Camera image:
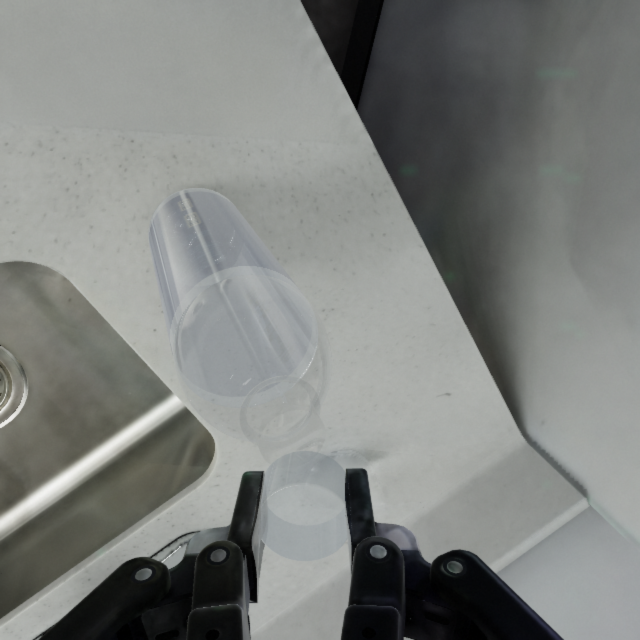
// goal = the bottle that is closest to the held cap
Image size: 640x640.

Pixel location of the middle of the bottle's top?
[281, 414]

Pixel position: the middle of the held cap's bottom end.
[305, 489]

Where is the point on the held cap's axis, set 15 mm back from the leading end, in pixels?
[304, 518]

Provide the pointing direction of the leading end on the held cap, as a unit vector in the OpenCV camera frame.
[0.02, -0.35, 0.94]

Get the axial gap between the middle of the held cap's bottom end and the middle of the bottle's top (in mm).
44 mm

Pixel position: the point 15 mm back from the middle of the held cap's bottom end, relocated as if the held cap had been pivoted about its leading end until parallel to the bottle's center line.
[319, 519]

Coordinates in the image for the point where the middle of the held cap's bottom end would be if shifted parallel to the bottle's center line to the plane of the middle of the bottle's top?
[274, 418]

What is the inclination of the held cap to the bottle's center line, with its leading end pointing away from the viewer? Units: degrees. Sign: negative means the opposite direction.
10

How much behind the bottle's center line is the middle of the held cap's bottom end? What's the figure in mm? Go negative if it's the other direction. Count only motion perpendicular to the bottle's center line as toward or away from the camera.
0

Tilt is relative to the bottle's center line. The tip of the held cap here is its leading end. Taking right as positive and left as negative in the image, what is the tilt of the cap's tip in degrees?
16°

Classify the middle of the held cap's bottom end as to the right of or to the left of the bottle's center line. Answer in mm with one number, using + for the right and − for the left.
-3

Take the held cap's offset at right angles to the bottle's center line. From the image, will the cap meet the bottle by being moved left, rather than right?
No

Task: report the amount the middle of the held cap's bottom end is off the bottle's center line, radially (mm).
3 mm
